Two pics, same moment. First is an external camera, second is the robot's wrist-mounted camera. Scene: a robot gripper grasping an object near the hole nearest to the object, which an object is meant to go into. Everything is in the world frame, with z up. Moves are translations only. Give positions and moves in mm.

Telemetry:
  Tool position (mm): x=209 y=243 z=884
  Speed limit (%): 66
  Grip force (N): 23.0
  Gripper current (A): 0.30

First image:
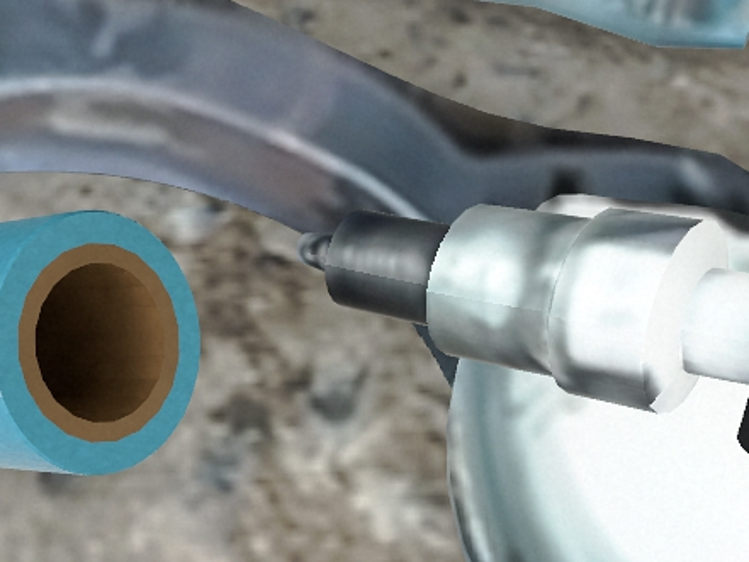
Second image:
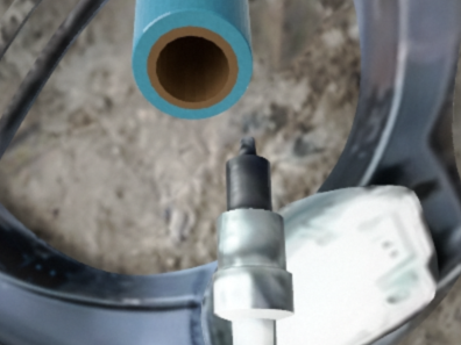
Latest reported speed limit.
66%
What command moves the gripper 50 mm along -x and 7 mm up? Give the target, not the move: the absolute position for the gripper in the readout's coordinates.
x=159 y=243 z=891
